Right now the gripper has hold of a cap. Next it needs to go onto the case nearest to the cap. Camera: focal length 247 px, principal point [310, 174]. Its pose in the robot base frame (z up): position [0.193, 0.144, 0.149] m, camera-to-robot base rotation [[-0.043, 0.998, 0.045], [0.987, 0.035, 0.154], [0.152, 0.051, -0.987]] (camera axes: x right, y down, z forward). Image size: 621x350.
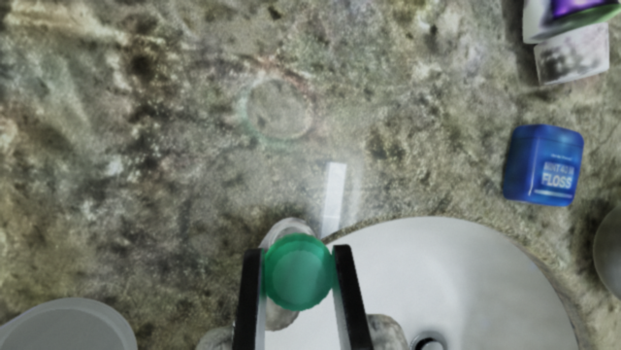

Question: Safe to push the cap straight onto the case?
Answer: Not yet. Tilt the cap's rear end 4° away from the camera, pivoting on its leading end. Then slide it straight on.

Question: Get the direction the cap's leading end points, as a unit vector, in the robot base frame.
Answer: [0.07, 0.05, -1.00]

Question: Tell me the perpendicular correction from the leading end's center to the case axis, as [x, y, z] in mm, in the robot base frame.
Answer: [-0.2, 0.1, 0.0]
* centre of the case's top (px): [293, 247]
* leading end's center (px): [297, 268]
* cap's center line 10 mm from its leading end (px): [299, 276]
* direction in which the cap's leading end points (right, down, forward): [-0.10, 0.02, 0.99]
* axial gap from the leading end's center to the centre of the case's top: 26.1 mm
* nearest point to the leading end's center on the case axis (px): [298, 267]
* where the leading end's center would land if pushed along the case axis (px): [293, 248]
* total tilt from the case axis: 5°
